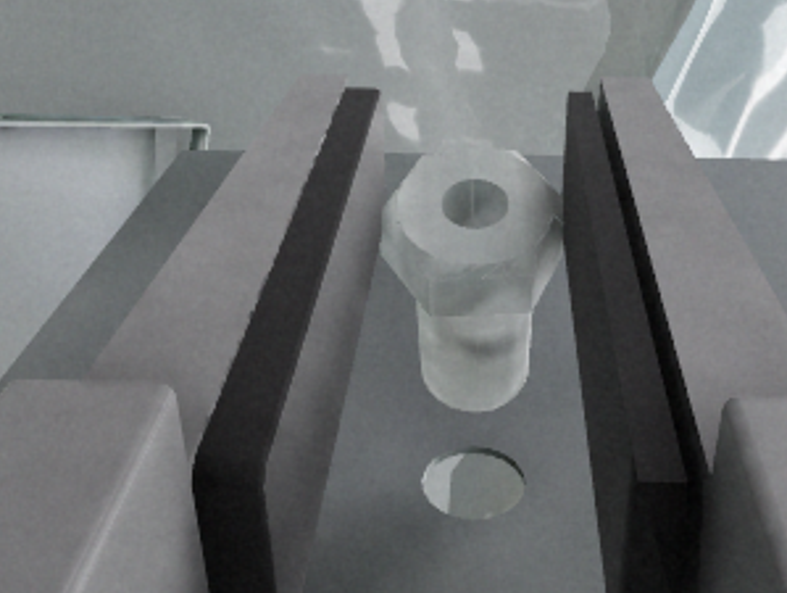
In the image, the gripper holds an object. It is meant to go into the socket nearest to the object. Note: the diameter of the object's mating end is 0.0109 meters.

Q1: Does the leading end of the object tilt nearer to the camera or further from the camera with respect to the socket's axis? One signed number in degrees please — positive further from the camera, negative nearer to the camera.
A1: 21

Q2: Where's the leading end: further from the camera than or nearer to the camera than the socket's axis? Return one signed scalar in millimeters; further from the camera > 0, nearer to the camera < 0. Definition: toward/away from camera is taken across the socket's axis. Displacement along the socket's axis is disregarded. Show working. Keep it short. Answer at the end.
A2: Leading end at (474, 368), socket at (473, 481)
Gap along the axis ≈ 15.3 mm
Pushed straight in, it lands at (473, 483)
Its miss has a component of 1.4 px nearer to the camera
Scale that way ≈ 6.43 px/mm
Offset = 1.4 / 6.43 = 0.2 mm
So: -0.2

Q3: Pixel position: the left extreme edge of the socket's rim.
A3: (422, 481)

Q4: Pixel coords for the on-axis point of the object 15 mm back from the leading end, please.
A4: (474, 277)

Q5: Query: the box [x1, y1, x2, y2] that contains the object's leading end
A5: [421, 325, 527, 415]

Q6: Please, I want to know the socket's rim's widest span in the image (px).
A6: 103

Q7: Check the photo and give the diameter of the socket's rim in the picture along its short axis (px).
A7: 73

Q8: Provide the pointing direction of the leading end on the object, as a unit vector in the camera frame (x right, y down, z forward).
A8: [0.02, 0.70, 0.71]
